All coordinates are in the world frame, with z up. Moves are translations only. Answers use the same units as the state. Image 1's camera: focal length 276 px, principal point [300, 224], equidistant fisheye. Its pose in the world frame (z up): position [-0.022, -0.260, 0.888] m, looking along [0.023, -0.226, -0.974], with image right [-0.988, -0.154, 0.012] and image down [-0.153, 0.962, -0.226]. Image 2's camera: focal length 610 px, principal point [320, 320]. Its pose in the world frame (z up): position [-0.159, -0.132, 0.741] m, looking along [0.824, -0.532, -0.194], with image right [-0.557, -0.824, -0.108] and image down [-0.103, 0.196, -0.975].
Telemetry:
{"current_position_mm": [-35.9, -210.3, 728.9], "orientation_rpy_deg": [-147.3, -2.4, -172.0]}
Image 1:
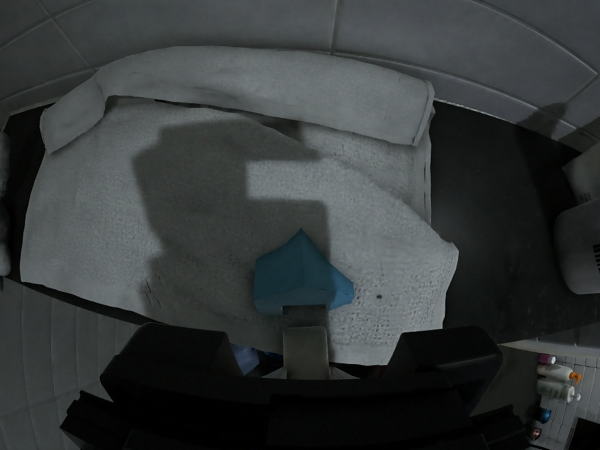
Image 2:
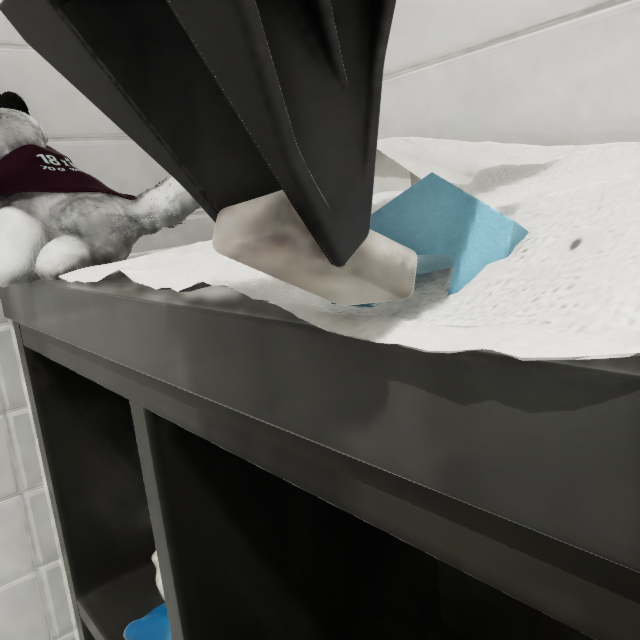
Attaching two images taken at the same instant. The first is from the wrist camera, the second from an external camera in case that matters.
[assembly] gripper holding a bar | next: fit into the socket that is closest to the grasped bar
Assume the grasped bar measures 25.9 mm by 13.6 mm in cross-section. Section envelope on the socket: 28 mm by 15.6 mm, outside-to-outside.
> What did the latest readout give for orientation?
[-147.3, -2.4, -172.0]
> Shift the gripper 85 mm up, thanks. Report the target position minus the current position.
[0.0, 0.0, 85.0]
